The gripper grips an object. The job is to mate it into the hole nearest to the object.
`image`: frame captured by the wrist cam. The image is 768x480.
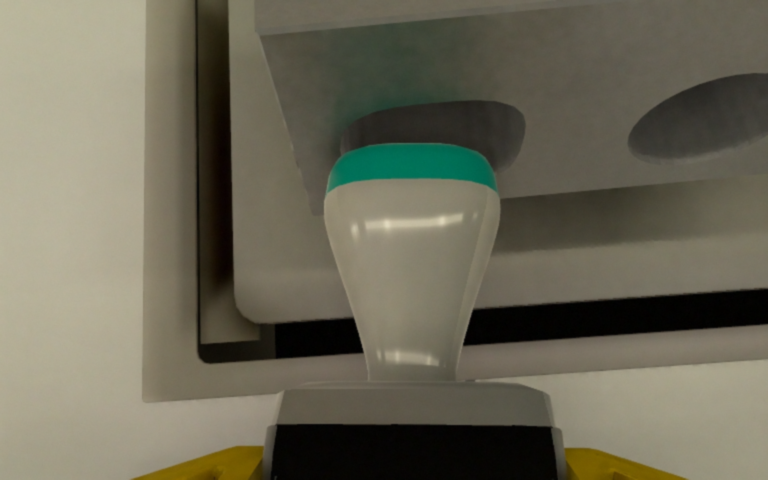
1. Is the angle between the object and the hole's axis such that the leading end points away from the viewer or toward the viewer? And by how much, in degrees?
1° away

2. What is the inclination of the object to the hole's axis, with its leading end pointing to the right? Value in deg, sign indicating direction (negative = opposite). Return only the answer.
5

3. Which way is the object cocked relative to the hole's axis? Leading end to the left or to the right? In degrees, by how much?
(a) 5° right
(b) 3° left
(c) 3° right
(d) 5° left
a

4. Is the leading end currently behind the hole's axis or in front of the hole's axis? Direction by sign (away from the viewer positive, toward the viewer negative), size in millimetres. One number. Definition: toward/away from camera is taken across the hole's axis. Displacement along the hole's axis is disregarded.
0

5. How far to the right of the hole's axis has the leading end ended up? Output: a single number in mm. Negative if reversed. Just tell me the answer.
-4

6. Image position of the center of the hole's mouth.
[432, 150]

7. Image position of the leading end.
[411, 166]

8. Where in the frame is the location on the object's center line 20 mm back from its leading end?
[411, 279]

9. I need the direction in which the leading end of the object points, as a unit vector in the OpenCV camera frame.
[0.01, -0.91, 0.42]

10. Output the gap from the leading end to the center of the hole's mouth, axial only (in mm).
3

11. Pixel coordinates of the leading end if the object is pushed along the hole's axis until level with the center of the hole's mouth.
[409, 153]
